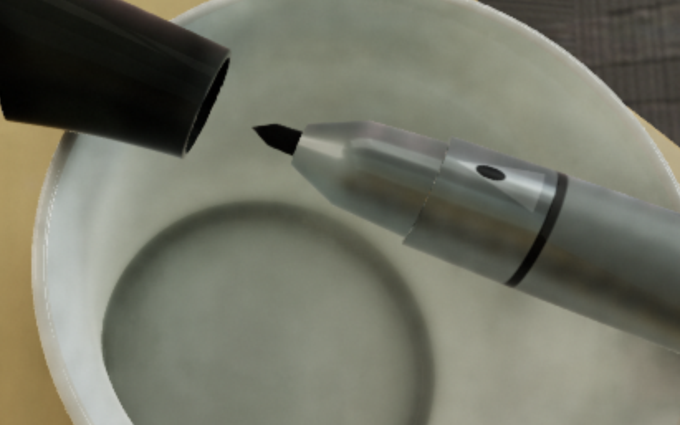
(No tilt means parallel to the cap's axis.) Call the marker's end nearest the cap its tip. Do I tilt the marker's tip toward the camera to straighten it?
Yes.
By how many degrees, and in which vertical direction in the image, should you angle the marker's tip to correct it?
4° up
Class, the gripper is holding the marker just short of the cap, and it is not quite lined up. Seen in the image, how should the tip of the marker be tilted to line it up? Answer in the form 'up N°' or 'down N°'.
up 4°
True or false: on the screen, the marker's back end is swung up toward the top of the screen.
True
